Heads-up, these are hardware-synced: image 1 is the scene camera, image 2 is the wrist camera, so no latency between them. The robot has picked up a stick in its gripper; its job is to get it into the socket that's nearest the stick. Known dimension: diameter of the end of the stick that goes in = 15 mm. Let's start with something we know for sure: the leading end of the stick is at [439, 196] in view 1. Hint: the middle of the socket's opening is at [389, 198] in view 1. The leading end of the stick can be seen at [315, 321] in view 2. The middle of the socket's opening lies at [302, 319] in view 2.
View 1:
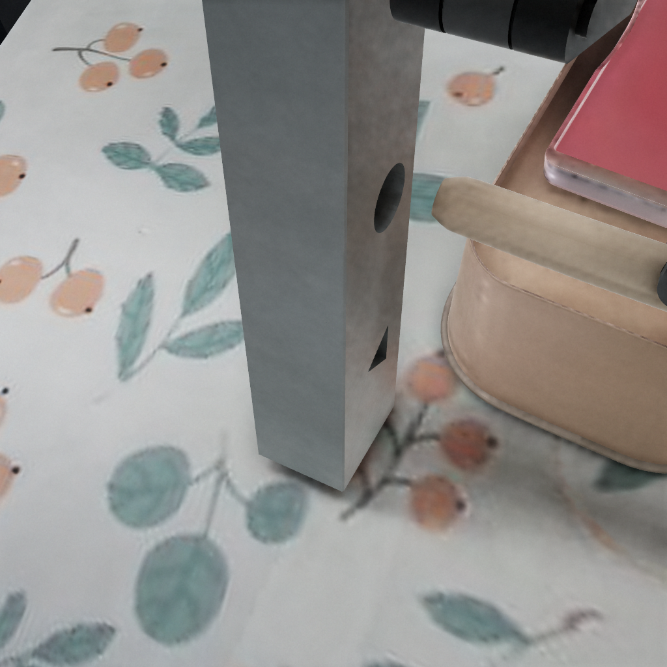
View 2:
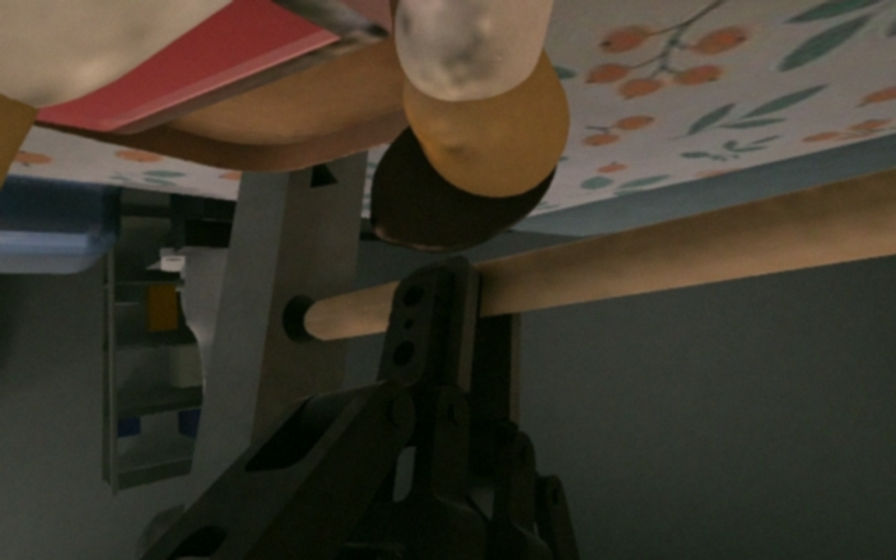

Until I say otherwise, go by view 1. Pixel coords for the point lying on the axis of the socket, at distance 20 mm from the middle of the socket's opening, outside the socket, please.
[461, 221]
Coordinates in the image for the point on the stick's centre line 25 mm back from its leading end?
[532, 229]
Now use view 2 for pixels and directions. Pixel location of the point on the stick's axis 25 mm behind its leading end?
[363, 312]
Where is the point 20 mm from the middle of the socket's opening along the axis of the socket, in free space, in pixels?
[339, 316]
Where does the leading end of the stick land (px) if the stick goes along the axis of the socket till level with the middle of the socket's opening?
[293, 323]
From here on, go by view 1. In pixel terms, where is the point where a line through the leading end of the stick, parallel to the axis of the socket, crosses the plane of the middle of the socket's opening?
[396, 183]
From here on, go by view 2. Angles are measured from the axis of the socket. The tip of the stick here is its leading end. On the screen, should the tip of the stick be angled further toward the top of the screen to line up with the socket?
Yes
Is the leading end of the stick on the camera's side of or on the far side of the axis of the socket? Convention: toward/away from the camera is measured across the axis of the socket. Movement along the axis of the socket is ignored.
camera's side
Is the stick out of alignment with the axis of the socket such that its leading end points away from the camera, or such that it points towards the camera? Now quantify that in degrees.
1° away
